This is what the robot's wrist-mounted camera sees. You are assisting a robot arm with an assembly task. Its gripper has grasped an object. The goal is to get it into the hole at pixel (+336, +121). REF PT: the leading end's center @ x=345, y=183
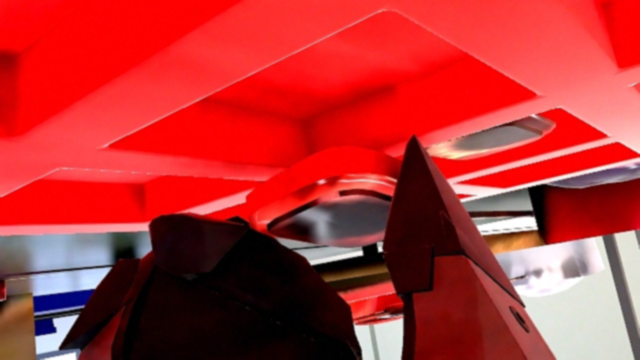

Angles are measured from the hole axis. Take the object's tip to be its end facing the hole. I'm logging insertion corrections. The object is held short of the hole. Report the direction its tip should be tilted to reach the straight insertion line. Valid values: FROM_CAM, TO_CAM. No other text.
TO_CAM
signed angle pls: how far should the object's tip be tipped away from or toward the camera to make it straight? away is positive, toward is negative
-12°
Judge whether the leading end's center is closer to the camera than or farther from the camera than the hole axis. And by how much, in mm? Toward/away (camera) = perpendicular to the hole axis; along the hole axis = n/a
26.3 mm farther
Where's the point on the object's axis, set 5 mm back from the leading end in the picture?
x=349, y=204
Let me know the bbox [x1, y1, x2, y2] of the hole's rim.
[103, 2, 539, 171]
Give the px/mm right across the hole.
6.0
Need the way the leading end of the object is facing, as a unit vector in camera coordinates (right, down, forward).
[-0.14, -0.91, 0.39]
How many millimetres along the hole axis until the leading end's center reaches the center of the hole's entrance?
6.1 mm
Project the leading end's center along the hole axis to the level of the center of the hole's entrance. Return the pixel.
x=341, y=156
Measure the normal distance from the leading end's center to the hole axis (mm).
26.3
